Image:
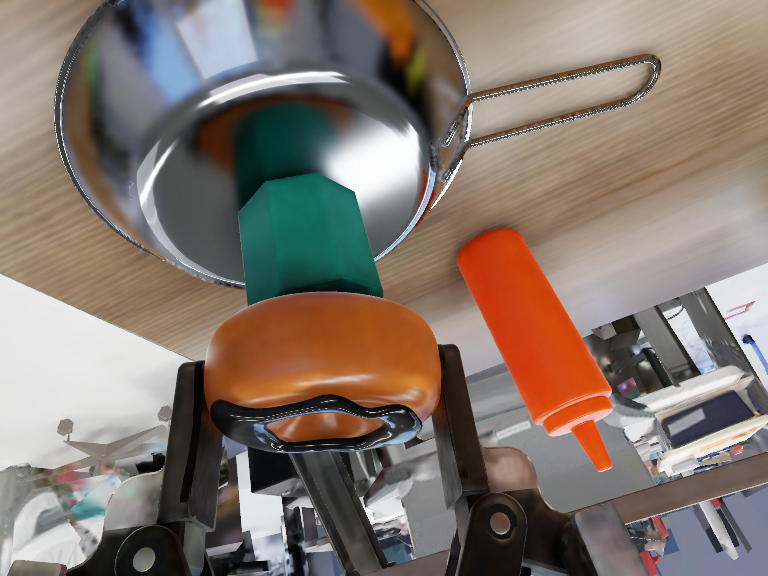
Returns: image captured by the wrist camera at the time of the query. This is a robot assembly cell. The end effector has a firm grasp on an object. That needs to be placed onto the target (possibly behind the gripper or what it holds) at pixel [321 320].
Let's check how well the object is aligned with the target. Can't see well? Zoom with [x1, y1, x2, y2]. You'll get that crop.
[160, 170, 470, 480]
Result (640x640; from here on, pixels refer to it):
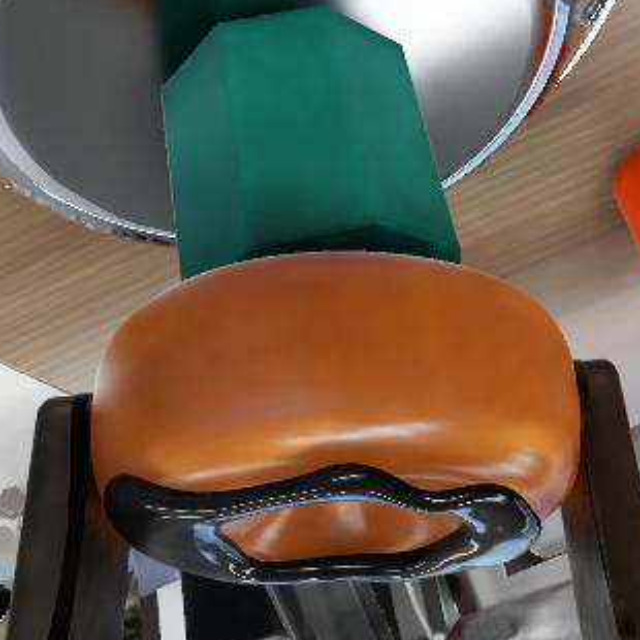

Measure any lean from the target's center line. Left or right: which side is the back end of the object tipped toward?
Left

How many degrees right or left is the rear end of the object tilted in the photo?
8° left.

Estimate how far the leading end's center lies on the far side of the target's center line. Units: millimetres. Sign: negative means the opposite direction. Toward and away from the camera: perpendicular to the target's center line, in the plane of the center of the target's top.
0.2

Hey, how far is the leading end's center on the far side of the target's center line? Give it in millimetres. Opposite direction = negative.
0.2
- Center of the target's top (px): [333, 309]
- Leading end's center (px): [338, 344]
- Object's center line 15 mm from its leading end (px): [342, 448]
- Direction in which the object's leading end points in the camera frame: [-0.10, -0.84, 0.53]
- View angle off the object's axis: 63°
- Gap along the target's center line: 5.4 mm
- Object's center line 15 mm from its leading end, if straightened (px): [358, 445]
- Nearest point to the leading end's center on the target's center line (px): [339, 343]
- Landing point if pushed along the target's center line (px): [331, 310]
